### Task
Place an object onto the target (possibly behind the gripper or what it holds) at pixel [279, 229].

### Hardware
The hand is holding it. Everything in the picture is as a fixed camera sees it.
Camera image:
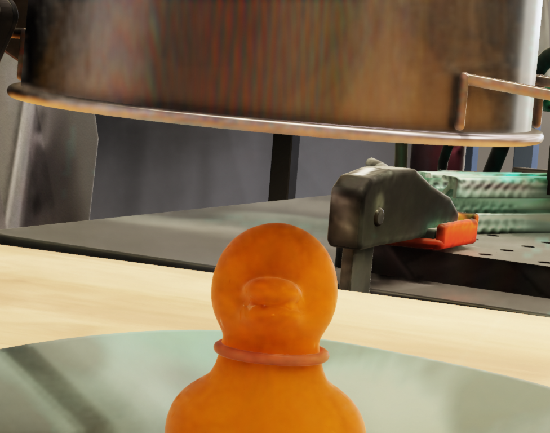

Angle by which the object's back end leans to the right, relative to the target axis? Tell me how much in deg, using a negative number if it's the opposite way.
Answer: 0
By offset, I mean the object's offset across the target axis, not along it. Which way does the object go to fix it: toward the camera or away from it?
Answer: Away from the camera, 6.6 mm.
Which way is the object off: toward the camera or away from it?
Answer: Toward the camera, 6.6 mm.
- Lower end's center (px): [274, 119]
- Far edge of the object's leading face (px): [276, 107]
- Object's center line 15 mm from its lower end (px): [281, 36]
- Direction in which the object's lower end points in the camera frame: [-0.09, 0.99, 0.09]
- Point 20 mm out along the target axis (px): [287, 121]
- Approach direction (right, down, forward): [-0.08, 0.99, 0.09]
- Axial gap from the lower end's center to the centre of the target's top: 20.5 mm
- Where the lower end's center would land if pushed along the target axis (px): [265, 232]
